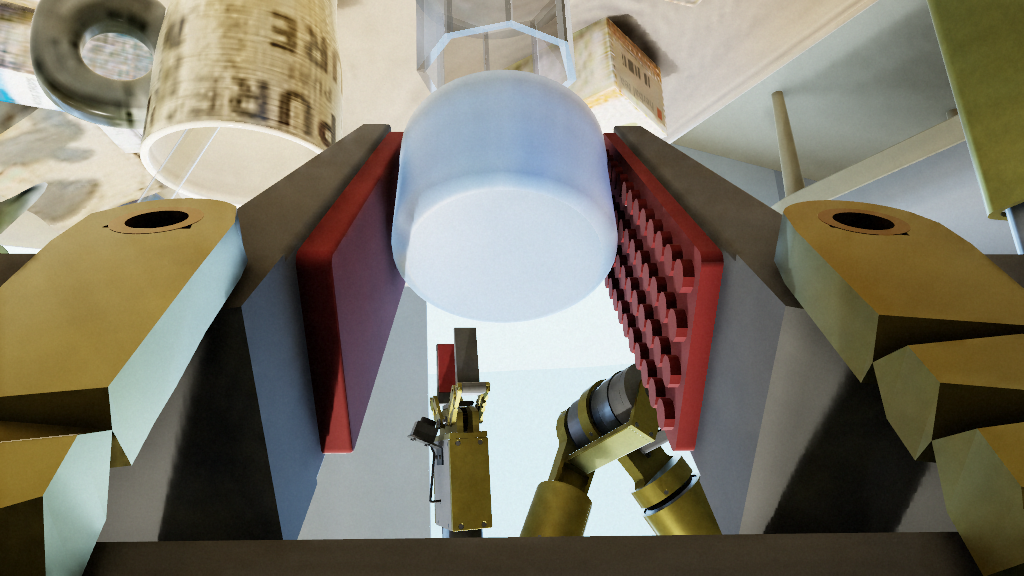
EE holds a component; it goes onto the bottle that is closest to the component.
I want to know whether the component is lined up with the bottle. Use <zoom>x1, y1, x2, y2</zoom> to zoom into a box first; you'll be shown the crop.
<zoom>330, 0, 840, 510</zoom>
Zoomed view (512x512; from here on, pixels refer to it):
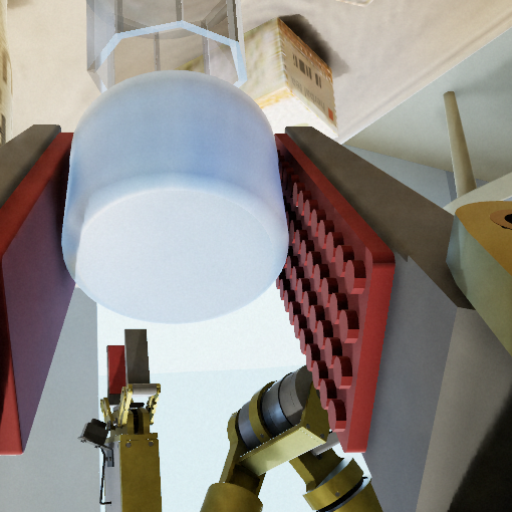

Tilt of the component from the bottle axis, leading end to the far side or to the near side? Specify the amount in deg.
far side, 23°

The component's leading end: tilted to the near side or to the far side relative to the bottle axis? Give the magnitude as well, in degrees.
far side, 23°

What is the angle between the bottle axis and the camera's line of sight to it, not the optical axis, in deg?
55°

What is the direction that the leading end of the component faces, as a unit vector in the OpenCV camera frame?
[-0.02, -0.77, 0.64]

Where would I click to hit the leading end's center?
[173, 157]

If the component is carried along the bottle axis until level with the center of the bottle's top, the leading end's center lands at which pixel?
[169, 74]

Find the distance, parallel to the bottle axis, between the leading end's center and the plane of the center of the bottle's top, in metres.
0.0152 m

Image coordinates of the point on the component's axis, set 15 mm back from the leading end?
[175, 224]
